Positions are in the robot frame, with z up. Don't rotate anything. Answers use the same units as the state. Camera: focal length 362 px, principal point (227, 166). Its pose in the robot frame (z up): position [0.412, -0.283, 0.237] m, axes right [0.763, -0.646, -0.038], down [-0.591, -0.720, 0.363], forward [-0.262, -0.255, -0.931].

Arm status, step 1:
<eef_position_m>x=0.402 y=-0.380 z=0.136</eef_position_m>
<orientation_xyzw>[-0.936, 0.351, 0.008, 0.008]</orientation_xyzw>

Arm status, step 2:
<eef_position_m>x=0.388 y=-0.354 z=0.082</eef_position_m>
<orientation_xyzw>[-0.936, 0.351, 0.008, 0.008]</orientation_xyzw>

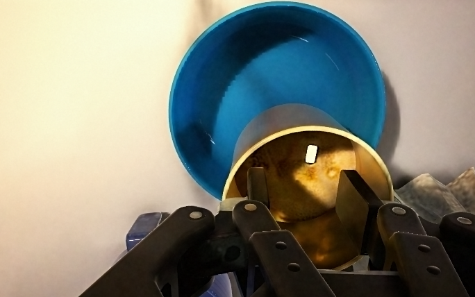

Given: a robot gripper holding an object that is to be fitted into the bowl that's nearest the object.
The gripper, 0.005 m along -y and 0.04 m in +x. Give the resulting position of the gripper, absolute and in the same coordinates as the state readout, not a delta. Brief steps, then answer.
Now at x=0.388 y=-0.354 z=0.082
Move by x=0.040 y=-0.005 z=0.000
x: 0.388 + 0.040 = 0.428
y: -0.354 - 0.005 = -0.359
z: 0.082 + 0.000 = 0.082
So: x=0.428 y=-0.359 z=0.082

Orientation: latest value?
[-0.936, 0.351, 0.008, 0.008]

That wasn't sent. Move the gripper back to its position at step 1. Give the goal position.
x=0.402 y=-0.380 z=0.136

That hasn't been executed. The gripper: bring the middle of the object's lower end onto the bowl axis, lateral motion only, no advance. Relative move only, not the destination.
x=0.008 y=0.023 z=0.000
